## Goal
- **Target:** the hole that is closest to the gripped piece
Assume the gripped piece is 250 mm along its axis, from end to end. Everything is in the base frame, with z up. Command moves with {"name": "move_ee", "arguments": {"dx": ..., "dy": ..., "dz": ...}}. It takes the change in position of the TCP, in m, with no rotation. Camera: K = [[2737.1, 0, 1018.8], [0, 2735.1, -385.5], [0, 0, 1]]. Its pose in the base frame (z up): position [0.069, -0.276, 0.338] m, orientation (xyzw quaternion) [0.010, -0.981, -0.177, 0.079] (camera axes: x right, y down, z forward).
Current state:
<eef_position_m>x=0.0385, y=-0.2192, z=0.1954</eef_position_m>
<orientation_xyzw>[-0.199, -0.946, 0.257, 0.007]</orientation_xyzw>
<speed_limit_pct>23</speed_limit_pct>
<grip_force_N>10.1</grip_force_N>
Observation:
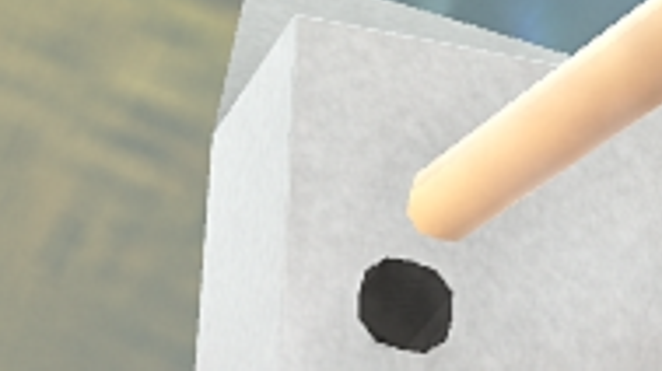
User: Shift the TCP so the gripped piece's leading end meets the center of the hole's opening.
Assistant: {"name": "move_ee", "arguments": {"dx": 0.0042, "dy": 0.0151, "dz": -0.0062}}

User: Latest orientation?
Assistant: [-0.199, -0.946, 0.257, 0.007]

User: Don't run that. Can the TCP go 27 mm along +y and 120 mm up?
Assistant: {"name": "move_ee", "arguments": {"dx": 0.0000, "dy": 0.0270, "dz": 0.1200}}
